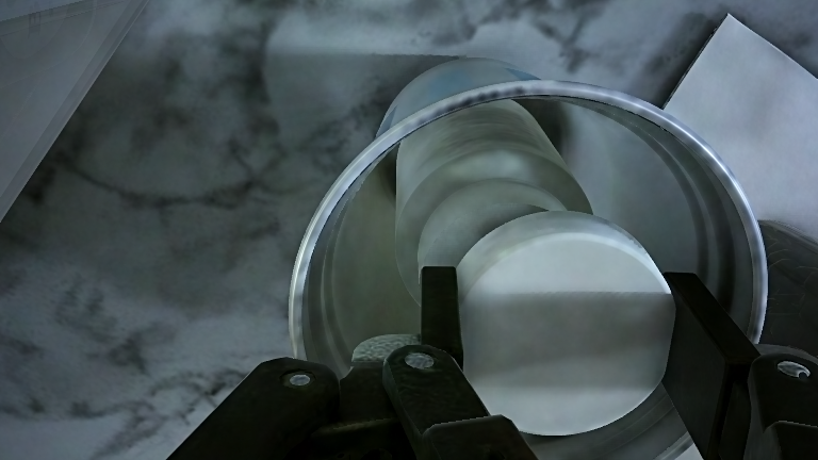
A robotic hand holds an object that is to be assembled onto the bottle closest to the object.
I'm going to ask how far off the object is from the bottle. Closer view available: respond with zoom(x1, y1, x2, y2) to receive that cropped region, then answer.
zoom(370, 80, 750, 460)
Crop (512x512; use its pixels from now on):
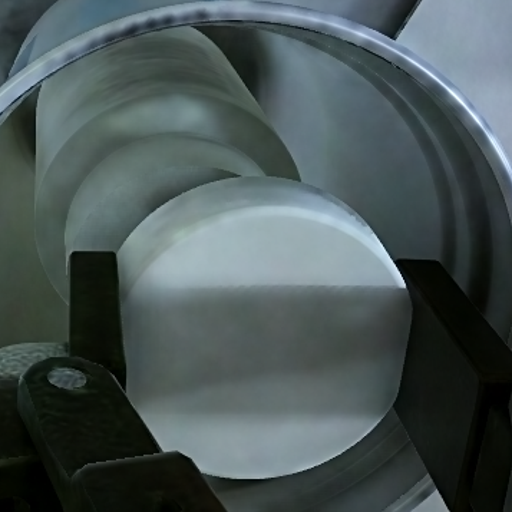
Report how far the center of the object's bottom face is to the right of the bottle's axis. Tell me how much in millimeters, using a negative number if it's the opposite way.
7.7
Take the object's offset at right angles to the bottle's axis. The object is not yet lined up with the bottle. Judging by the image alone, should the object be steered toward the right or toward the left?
Toward the left
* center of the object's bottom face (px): [245, 311]
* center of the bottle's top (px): [184, 276]
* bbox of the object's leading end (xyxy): [99, 175, 392, 435]
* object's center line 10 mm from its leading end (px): [257, 342]
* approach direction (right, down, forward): [-0.01, -0.37, 0.93]
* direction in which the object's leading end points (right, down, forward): [0.00, -0.37, 0.93]
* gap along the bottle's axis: 13.1 mm
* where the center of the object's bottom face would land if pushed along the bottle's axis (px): [231, 276]
